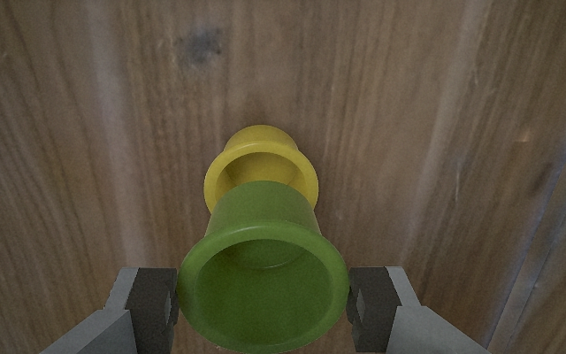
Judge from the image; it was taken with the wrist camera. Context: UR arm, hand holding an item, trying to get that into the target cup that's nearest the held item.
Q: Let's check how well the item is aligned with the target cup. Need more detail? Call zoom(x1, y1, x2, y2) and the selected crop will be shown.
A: zoom(80, 10, 410, 340)
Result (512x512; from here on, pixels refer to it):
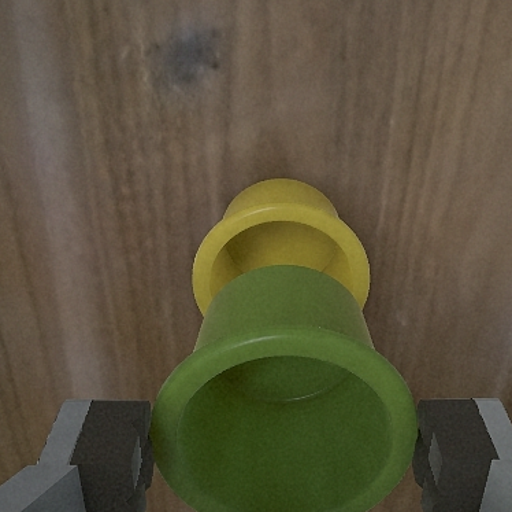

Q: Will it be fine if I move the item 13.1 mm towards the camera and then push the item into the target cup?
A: No. That move goes the wrong way. Shift the item 13.1 mm away from the camera. Then push it straight in.
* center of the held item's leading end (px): (284, 335)
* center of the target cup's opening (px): (281, 286)
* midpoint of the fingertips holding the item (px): (285, 420)
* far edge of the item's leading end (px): (285, 400)
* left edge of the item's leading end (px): (201, 337)
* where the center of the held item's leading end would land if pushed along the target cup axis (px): (283, 248)
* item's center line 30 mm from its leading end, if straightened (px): (285, 425)
